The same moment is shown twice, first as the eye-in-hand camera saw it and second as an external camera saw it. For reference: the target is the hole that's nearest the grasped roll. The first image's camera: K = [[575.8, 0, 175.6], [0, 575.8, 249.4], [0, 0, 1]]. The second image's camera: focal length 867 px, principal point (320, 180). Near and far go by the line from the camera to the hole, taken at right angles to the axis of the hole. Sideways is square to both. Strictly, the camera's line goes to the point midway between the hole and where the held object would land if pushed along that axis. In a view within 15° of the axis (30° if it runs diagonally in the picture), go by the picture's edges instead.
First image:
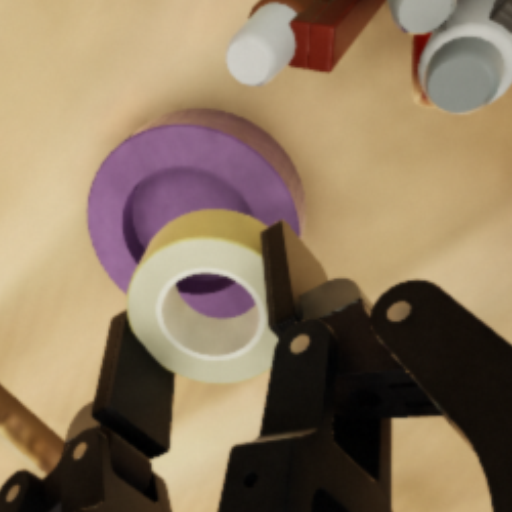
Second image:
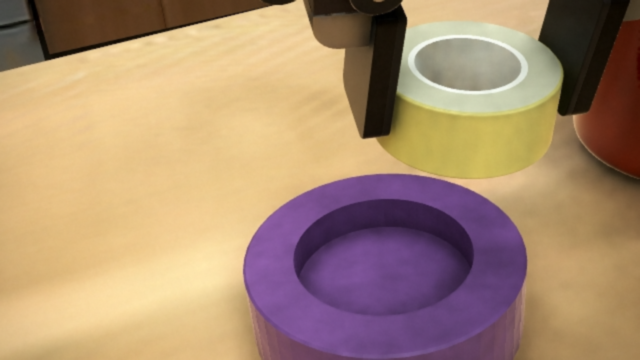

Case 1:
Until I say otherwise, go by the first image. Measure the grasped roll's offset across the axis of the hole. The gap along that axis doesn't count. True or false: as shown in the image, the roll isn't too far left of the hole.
True
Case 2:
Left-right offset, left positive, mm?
-15.9 mm
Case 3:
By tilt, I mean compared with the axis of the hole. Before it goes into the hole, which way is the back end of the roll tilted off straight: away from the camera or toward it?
The back end is tilted 2° toward the camera.
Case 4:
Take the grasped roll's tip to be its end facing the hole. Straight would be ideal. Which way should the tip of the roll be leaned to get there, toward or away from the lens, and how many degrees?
Toward the lens, 2°
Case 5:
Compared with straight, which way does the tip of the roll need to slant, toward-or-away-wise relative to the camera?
Toward the camera
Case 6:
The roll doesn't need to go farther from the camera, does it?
Yes, it does.
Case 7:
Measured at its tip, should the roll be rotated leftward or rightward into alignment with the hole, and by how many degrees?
Rightward, 5°
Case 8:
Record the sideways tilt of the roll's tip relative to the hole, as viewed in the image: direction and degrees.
Left, 5°
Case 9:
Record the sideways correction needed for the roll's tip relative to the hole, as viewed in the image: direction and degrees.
Right, 5°
